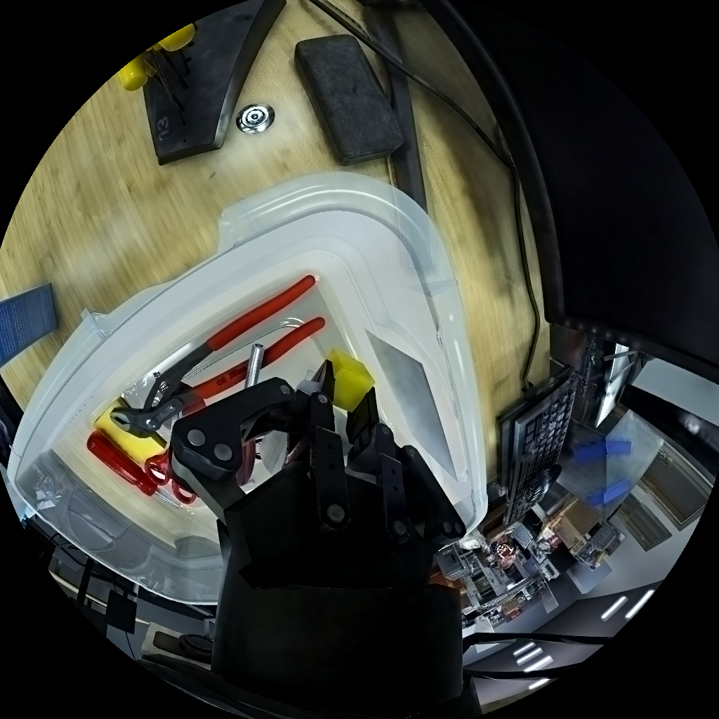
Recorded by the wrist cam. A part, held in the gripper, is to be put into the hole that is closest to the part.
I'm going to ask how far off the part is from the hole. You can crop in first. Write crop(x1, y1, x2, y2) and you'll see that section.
crop(250, 330, 390, 470)
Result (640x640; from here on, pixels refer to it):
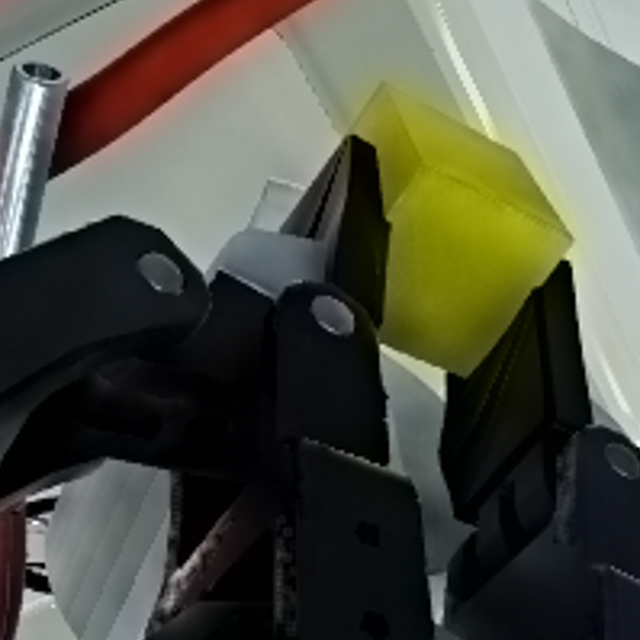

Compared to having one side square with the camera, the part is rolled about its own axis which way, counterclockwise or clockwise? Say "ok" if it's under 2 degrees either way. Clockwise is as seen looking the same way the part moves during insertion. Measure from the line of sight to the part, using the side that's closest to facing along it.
Counterclockwise

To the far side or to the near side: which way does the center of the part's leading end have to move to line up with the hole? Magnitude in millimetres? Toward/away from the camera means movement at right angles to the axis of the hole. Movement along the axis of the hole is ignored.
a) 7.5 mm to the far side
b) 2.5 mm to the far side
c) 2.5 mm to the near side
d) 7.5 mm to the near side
d

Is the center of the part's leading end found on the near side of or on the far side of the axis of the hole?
Far side

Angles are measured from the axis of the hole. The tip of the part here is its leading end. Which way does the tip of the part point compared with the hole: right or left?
Left

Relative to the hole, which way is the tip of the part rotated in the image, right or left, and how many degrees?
Left, 6 degrees

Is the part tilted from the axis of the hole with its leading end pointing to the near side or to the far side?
Near side

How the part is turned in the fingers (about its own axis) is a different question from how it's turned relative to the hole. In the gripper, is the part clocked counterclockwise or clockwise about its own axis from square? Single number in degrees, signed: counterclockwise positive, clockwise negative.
11

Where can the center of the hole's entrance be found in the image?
[316, 422]

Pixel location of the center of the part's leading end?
[376, 298]

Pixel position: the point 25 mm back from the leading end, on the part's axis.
[476, 158]

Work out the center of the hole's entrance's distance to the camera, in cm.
17.0 cm

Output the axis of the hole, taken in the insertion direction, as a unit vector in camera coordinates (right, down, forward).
[-0.47, 0.84, 0.27]

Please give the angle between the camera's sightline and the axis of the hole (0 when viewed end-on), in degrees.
58 degrees

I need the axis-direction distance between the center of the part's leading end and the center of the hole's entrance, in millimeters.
18.1 mm

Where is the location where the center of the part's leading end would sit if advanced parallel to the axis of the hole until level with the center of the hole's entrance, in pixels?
[323, 394]

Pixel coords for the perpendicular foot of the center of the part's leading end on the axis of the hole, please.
[371, 323]
